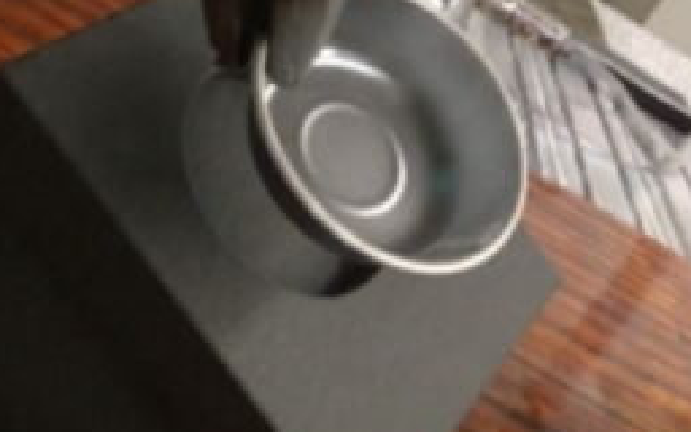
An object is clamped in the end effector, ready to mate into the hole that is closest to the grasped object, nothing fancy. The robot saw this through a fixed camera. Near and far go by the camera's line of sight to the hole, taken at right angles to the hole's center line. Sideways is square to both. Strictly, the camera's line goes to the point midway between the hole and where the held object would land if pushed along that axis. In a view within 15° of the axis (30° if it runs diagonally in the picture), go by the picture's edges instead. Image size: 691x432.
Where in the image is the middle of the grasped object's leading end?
(349, 155)
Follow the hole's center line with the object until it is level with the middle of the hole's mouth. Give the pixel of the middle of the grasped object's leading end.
(276, 202)
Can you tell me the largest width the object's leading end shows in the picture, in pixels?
228
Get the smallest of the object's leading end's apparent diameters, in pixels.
169
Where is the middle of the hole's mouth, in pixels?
(296, 173)
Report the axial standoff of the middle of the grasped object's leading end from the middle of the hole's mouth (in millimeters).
28
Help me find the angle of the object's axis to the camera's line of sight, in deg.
43
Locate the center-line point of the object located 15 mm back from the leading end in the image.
(385, 128)
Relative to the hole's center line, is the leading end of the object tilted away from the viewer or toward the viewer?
away
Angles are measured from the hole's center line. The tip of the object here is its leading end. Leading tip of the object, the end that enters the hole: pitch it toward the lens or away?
Toward the lens
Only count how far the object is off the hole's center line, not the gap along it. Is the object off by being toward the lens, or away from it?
Toward the lens, 12 mm.
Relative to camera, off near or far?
Near
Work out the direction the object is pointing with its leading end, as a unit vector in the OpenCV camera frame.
[-0.68, 0.45, 0.58]
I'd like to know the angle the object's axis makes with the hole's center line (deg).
7
